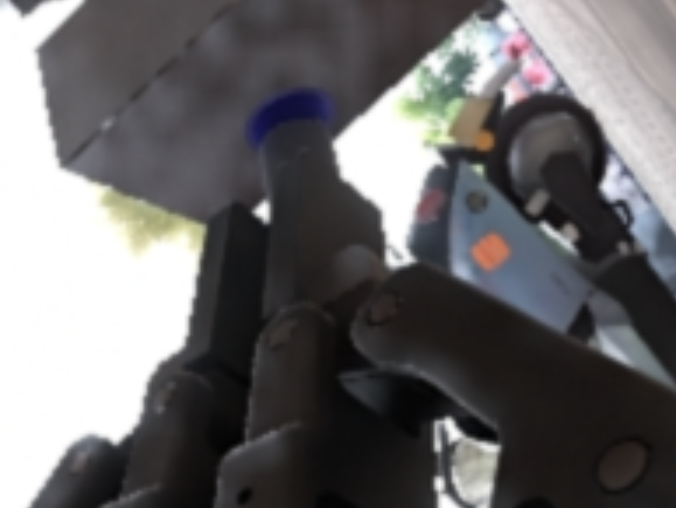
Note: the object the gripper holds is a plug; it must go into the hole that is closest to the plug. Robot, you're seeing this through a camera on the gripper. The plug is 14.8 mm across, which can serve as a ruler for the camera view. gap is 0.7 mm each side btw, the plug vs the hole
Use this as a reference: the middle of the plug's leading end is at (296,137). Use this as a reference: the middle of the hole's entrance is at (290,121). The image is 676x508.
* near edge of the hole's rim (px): (279,97)
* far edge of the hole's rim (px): (300,144)
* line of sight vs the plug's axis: 48°
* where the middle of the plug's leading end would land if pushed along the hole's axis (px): (291,127)

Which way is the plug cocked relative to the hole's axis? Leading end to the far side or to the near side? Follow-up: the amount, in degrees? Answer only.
far side, 4°

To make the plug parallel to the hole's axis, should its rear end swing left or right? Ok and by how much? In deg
right, 11°

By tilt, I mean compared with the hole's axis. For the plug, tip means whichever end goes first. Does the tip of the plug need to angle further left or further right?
Further left
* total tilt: 12°
